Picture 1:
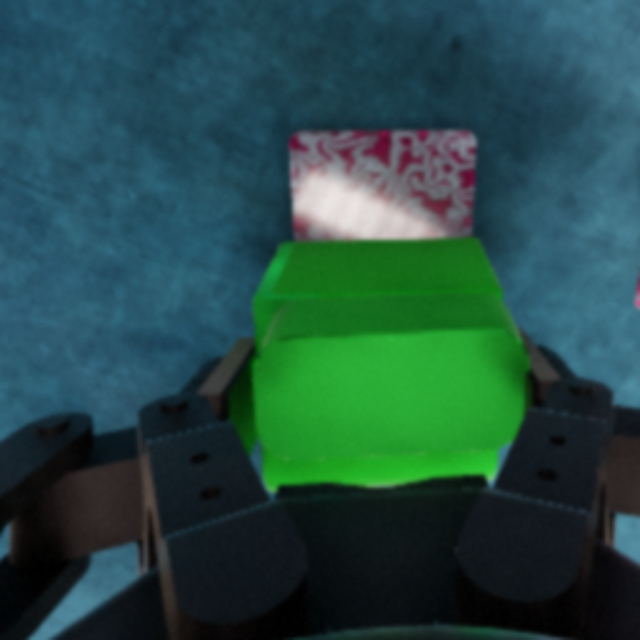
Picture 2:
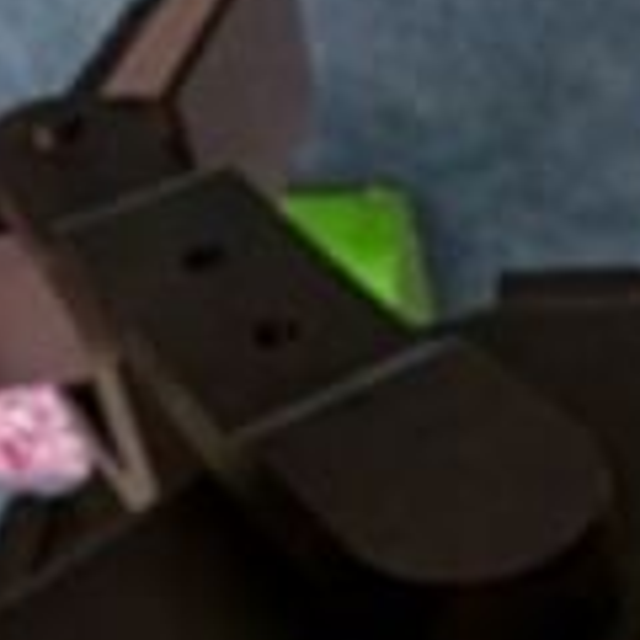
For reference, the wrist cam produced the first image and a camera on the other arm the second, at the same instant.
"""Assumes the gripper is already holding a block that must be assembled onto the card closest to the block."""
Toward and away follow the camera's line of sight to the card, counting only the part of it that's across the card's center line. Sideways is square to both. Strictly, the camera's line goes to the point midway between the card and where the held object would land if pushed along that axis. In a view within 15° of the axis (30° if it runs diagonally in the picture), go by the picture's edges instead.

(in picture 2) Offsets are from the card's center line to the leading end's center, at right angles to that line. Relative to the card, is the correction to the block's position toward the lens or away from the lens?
Away from the lens
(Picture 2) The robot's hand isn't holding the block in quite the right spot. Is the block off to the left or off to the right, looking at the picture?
It's off to the left.
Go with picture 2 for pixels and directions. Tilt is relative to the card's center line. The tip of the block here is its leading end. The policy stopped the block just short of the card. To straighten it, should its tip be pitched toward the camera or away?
Its tip should be pitched away from the camera.
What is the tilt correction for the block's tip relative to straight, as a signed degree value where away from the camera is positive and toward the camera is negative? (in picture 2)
+5.4°
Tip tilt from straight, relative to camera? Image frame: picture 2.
5.4° toward the camera.
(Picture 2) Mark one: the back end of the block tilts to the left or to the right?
right
